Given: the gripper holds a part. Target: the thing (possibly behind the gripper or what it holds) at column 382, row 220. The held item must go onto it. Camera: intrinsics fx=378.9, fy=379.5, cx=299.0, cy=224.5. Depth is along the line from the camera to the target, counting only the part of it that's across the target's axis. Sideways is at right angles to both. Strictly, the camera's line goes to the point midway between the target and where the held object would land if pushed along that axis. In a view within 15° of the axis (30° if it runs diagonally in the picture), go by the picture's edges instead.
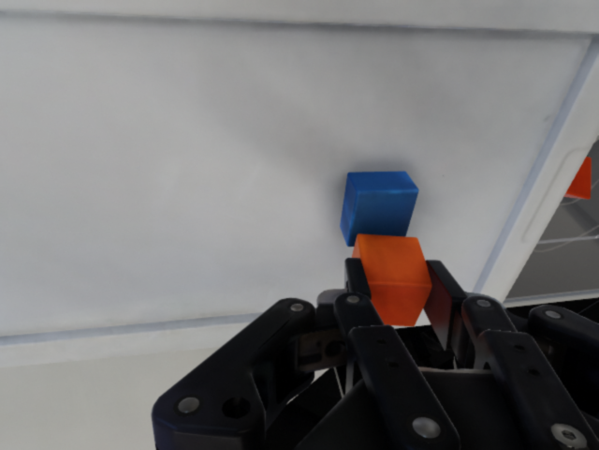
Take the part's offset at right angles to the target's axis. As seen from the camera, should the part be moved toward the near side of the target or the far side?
near
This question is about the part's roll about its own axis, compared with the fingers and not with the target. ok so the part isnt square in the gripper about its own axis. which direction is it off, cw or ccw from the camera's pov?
cw
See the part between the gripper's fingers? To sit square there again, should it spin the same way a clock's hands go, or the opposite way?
It should spin the opposite way to a clock's hands, by 5°.
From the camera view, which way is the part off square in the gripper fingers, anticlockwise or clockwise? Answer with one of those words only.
clockwise
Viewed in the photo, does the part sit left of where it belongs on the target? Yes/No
Yes
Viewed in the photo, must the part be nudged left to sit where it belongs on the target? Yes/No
No
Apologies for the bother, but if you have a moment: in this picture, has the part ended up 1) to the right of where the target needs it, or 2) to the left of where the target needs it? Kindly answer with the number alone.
2
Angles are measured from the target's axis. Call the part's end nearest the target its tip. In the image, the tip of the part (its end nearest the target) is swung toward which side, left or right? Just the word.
right
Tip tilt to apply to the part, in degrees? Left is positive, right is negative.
+9°
